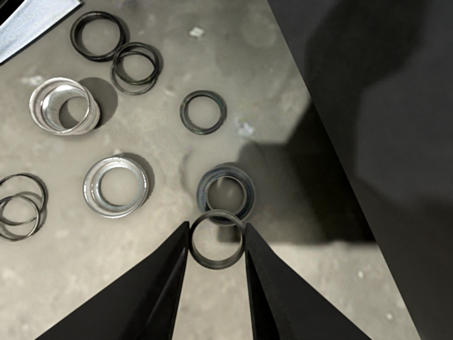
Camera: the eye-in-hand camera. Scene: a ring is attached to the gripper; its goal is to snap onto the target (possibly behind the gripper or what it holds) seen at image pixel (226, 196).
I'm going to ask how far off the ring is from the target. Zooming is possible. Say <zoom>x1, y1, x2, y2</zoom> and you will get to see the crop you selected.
<zoom>130, 140, 310, 320</zoom>
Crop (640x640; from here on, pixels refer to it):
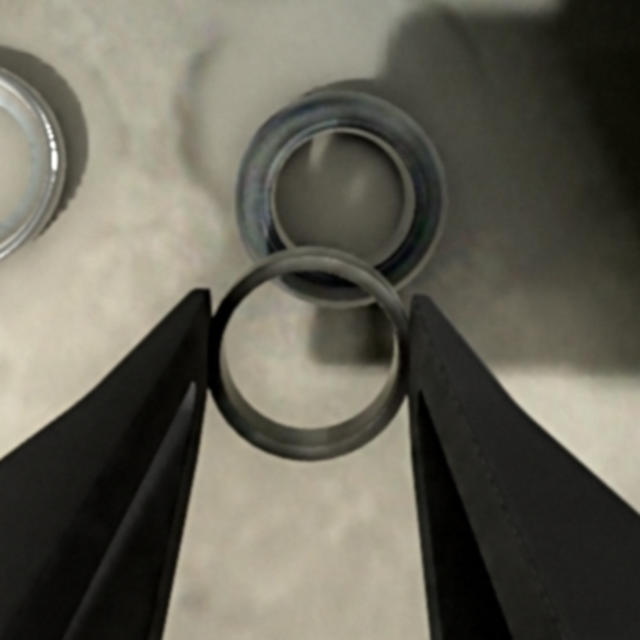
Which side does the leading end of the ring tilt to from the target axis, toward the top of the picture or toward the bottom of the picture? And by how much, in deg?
up, 7 degrees
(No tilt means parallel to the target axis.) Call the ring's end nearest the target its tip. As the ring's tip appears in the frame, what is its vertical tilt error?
Tip tilted up
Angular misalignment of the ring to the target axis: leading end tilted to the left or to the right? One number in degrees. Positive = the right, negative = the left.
2
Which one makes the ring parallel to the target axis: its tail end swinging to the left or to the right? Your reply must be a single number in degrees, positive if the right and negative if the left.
2
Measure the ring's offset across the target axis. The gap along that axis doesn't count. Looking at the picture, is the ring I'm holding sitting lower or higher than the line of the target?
lower
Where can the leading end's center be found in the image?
(310, 344)
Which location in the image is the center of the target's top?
(343, 200)
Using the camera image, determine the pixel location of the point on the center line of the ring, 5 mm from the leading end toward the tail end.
(309, 357)
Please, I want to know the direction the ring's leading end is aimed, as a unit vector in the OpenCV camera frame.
[-0.02, -0.03, 1.00]
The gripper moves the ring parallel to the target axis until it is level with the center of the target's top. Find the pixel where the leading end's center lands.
(310, 320)
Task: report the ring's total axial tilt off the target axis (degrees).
7 degrees
